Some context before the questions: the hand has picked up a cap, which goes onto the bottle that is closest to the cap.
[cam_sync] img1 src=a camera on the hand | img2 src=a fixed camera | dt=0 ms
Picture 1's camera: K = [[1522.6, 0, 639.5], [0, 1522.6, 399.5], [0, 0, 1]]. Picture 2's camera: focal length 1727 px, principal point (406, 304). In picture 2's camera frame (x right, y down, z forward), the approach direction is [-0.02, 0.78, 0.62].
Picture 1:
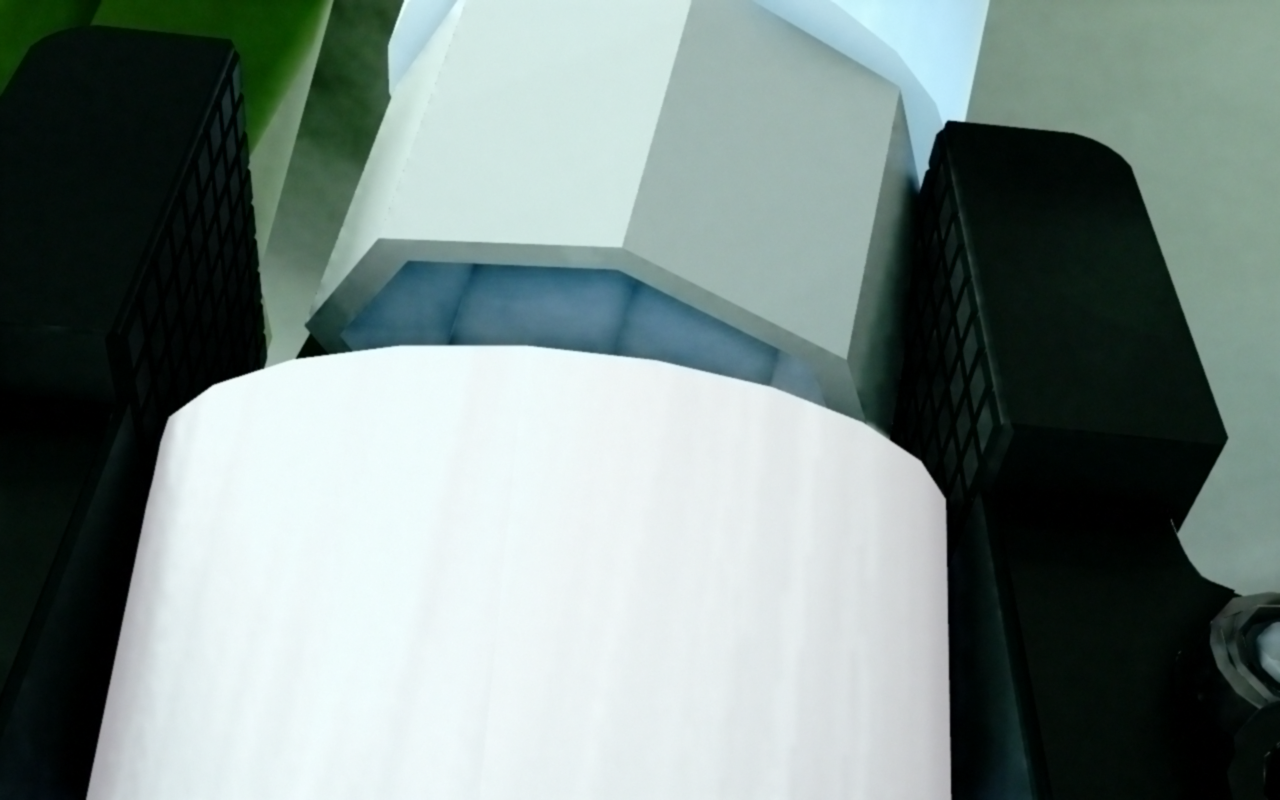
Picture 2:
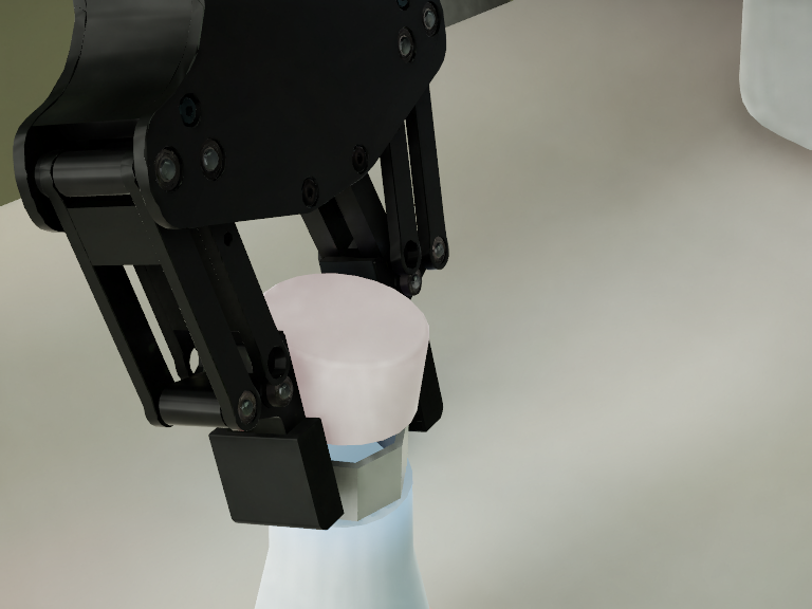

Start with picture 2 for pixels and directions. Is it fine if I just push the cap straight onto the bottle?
No. Swing the cap's rear end 7.1° to the left and 7.2° nearer to the camera, pivoting on its leading end. Move the cap 0.0015 m to the right. Then guide it straight on.
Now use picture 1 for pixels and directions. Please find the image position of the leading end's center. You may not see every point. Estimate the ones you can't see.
(554, 510)
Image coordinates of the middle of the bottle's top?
(594, 401)
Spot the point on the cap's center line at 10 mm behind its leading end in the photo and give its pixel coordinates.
(530, 770)
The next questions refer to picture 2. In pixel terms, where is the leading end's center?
(332, 393)
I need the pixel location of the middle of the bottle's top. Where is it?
(340, 420)
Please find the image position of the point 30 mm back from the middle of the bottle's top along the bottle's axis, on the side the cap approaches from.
(340, 285)
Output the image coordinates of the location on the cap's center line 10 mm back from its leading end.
(339, 345)
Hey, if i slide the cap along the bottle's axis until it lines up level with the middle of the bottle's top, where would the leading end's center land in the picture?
(332, 418)
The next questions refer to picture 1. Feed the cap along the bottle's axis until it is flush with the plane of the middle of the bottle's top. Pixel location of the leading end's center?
(590, 382)
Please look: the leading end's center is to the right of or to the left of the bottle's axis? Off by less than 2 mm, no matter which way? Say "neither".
neither
